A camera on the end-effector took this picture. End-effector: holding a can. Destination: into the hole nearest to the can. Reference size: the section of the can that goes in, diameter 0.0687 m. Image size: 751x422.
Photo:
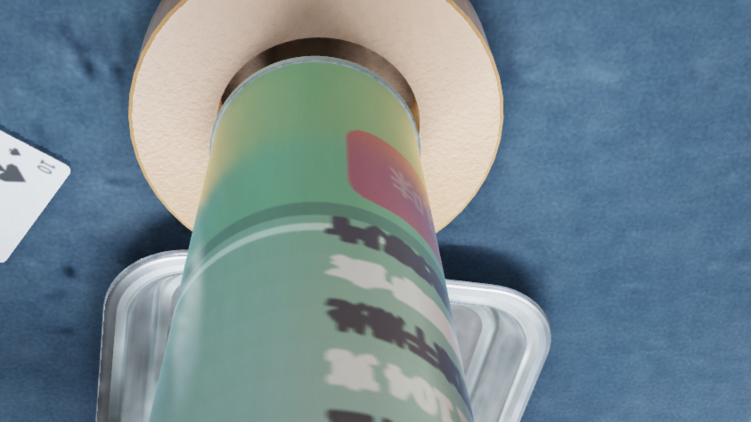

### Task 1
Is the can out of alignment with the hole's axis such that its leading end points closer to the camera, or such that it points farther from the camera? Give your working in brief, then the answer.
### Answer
Leading end at [315, 153]
50 mm back along its center line: [315, 231]
If it were straight, that would be at [318, 249]
The difference has a component of 17.1 px closer to the camera
At about 2.75 px/mm, that's 17.1 / 2.75 = 6.2 mm
Its tail end leans asin(6.2 / 50) = 7° that way, so its leading end points farther from the camera
Final answer: farther
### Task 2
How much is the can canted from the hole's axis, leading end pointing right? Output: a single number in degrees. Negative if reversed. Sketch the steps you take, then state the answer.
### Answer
Leading end at [315, 153]
50 mm back along its center line: [315, 231]
If it were straight, that would be at [318, 249]
The difference has a component of 2.5 px left
At about 3.52 px/mm, that's 2.5 / 3.52 = 0.7 mm
Its tail end leans asin(0.7 / 50) = 1° that way, so its leading end points right
Final answer: +1
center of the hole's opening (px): [318, 128]
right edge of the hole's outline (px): [419, 126]
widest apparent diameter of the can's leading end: 209 px
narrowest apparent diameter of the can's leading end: 186 px
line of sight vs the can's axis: 26°
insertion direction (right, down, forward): [-0.07, -0.56, 0.83]
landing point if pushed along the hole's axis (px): [315, 126]
